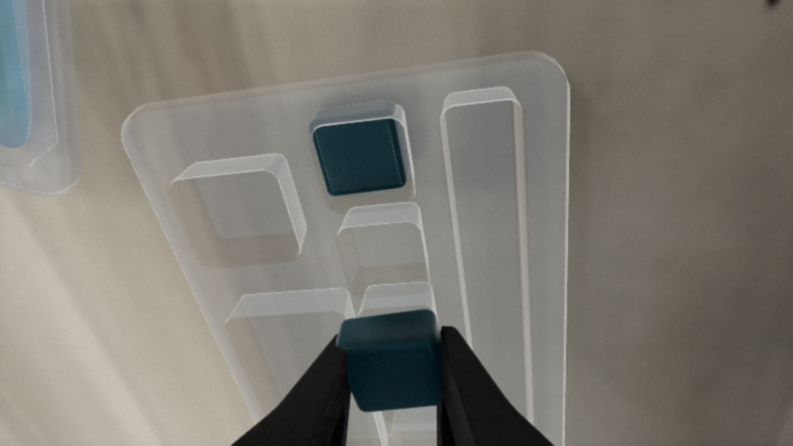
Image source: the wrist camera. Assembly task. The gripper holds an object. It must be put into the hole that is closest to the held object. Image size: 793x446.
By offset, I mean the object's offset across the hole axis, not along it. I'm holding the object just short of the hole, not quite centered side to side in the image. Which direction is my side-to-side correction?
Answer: Leftward.

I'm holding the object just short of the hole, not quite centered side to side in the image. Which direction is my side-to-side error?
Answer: Rightward.

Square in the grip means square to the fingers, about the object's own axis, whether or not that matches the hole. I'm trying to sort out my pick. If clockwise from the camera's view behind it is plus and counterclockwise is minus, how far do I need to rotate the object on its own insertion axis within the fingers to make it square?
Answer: 15°

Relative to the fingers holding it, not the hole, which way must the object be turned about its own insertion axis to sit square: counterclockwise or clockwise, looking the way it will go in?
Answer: Clockwise

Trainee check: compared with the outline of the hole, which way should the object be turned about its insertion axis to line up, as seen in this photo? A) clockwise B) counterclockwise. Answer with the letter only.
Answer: A

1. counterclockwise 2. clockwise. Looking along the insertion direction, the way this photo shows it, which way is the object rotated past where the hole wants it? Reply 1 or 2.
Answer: 1

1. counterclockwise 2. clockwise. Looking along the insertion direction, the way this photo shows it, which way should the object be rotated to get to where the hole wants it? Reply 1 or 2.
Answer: 2
